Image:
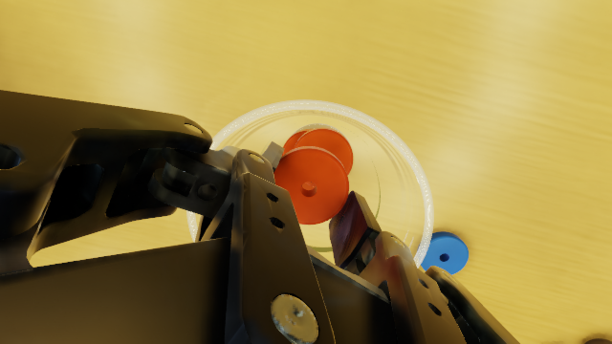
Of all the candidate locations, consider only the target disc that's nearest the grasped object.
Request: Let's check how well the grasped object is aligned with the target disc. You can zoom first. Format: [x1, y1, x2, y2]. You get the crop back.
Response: [220, 80, 380, 240]
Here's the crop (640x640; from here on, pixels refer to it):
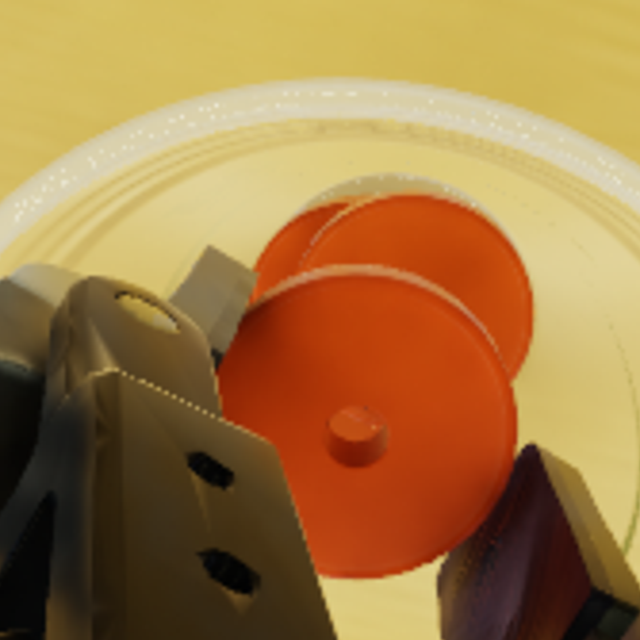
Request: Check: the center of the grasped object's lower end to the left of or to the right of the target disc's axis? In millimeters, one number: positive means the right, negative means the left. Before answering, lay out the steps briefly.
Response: Leading end at (355, 412), target disc at (410, 321)
Gap along the axis ≈ 34.7 mm
Pushed straight on, it lands at (371, 335)
Its miss has a component of 35.8 px to the left
Scale that way ≈ 6.51 px/mm
Offset = 35.8 / 6.51 = 5.5 mm
Final answer: -5.5
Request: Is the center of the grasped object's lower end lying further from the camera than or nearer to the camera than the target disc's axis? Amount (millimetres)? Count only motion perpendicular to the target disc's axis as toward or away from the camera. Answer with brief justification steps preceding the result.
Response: Leading end at (355, 412), target disc at (410, 321)
Gap along the axis ≈ 34.7 mm
Pushed straight on, it lands at (371, 335)
Its miss has a component of 19.2 px further from the camera
Scale that way ≈ 6.27 px/mm
Offset = 19.2 / 6.27 = 3.1 mm
Final answer: further, 3.1 mm
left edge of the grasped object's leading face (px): (203, 393)
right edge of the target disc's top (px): (532, 339)
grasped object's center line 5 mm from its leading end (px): (356, 425)
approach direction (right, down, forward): [0.08, -0.31, 0.95]
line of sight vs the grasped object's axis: 19 deg
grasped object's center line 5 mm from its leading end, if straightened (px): (353, 426)
